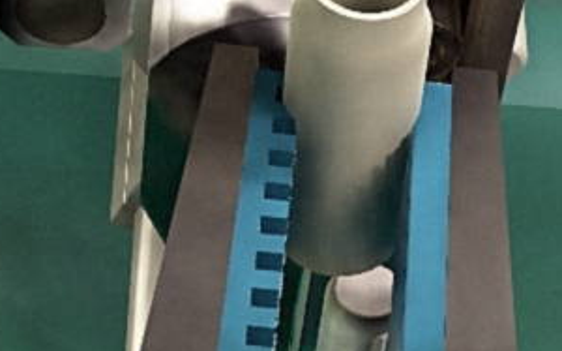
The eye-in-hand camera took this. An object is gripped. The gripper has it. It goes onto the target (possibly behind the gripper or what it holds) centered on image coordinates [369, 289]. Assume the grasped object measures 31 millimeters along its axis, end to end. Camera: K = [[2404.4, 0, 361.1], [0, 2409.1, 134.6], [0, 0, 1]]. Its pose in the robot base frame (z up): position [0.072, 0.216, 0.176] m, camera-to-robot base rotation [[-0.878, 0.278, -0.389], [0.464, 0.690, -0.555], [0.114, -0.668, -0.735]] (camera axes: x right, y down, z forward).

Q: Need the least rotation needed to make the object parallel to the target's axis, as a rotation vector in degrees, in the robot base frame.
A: [0, -2, 0]
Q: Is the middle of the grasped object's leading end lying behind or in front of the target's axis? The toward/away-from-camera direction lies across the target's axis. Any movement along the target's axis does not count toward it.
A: Behind
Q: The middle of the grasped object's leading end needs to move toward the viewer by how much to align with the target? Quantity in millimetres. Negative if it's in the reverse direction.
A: 1
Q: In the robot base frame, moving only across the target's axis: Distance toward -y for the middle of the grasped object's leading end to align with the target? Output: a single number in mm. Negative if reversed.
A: -3
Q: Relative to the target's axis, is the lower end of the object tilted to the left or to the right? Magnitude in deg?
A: 2° right
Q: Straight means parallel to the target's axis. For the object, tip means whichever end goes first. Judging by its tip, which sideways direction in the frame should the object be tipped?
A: Left
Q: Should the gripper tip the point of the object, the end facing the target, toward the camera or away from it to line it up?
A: Toward the camera
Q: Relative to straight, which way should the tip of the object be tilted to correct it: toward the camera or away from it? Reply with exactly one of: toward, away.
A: toward
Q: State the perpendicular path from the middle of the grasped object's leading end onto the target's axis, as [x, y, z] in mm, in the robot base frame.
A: [-2.2, 3.2, 0.0]
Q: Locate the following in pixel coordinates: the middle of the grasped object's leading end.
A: (336, 228)
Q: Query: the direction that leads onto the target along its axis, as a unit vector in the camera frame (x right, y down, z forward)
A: [-0.11, 0.67, 0.74]
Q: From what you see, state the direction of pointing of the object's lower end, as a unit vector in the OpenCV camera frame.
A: [-0.08, 0.65, 0.75]
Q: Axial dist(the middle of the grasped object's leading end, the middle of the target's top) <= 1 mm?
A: No
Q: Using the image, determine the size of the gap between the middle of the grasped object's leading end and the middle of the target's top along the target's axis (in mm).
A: 6
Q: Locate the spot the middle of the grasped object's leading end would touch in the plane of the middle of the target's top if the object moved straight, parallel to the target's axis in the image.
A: (329, 269)
